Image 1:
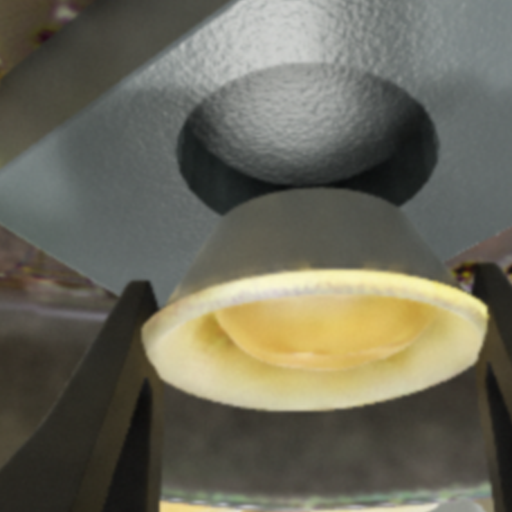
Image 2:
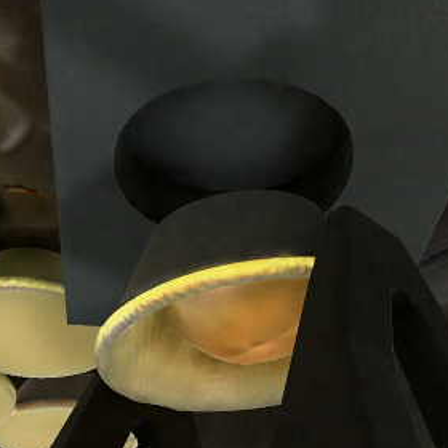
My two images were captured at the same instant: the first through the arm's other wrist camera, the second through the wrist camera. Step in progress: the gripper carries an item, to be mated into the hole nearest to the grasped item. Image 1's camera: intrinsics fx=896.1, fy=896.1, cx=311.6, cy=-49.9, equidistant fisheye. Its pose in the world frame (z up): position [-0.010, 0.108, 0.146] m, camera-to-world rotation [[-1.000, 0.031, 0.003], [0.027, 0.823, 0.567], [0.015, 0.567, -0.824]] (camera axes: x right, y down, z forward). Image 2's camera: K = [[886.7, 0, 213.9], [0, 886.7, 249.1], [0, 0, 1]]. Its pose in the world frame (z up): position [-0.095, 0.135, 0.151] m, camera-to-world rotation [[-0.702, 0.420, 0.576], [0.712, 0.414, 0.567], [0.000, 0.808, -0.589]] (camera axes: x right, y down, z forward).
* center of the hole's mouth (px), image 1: [307, 159]
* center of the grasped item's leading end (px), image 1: [312, 234]
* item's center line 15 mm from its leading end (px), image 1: [315, 316]
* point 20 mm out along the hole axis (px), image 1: [309, 249]
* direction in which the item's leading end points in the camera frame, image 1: [-0.03, -0.69, 0.72]
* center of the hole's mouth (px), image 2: [235, 168]
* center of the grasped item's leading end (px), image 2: [237, 237]
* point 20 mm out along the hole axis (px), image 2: [236, 253]
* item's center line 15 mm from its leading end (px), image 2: [249, 312]
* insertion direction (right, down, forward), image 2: [0.00, -0.81, 0.59]
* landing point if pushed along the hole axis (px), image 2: [236, 166]
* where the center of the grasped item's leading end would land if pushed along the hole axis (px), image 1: [311, 158]

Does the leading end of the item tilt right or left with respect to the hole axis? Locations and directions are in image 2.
left

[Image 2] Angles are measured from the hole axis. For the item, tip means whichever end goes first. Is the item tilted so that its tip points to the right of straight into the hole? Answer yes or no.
no

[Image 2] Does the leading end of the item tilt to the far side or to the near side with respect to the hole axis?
near side

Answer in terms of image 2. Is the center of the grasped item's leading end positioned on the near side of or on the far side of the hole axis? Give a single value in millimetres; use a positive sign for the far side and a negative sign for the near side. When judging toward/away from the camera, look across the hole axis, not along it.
-0.6
